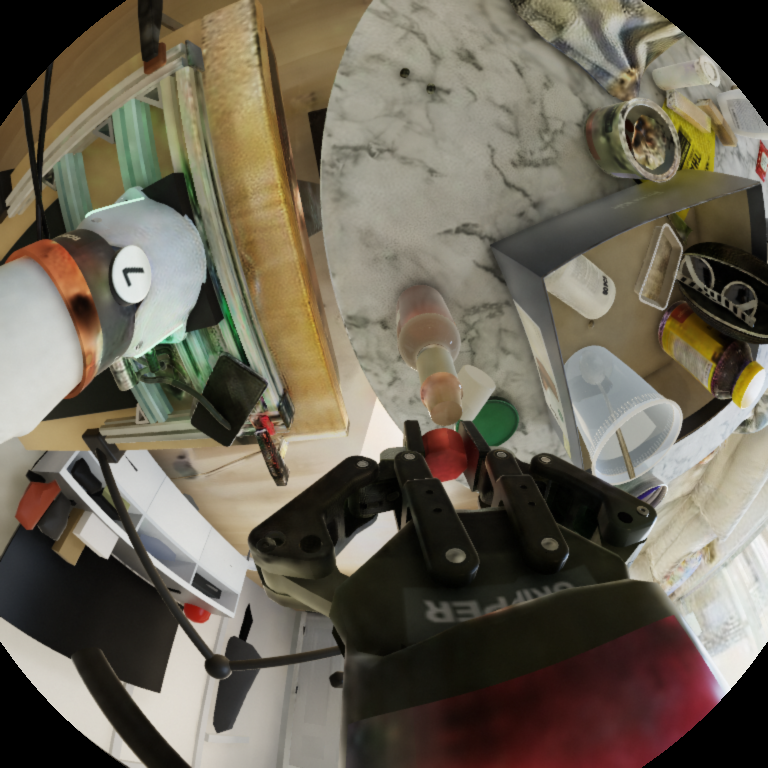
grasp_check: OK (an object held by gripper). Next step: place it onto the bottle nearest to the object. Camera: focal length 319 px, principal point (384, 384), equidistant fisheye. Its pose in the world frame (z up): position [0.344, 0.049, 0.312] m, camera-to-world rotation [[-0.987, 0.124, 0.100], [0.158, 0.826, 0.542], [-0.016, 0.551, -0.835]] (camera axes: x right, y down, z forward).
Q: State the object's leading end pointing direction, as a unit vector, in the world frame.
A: [0.01, 0.00, -1.00]

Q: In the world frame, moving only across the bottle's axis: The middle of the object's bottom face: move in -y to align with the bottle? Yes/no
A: Yes

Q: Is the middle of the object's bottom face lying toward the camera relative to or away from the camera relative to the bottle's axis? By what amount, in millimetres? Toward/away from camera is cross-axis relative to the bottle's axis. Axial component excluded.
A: Away, 3.0 mm

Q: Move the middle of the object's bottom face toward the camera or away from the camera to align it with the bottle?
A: Toward

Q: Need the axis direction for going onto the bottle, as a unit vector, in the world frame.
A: [0.00, 0.00, -1.00]

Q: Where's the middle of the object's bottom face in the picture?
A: (439, 445)

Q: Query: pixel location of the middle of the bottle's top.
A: (446, 413)

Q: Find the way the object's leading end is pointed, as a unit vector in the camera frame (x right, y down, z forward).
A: [0.01, -0.55, 0.84]

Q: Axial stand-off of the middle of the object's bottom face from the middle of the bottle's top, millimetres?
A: 20.5 mm

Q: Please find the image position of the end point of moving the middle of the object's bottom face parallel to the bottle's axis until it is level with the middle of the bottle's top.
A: (435, 420)

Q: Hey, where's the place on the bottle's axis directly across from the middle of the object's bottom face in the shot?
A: (452, 439)
